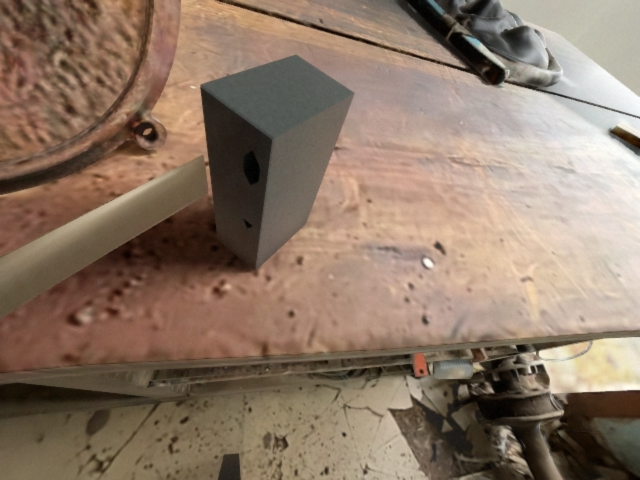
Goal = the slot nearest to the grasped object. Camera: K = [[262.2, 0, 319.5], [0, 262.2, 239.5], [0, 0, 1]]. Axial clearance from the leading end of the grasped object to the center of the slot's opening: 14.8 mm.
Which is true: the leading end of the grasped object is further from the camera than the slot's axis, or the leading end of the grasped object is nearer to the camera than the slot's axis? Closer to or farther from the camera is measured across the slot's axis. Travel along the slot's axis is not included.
nearer
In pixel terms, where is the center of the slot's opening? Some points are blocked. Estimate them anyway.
(251, 169)
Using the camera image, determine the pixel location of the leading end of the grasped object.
(205, 175)
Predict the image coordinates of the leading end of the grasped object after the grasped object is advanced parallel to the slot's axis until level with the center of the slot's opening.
(249, 151)
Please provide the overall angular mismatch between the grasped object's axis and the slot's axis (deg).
1 deg
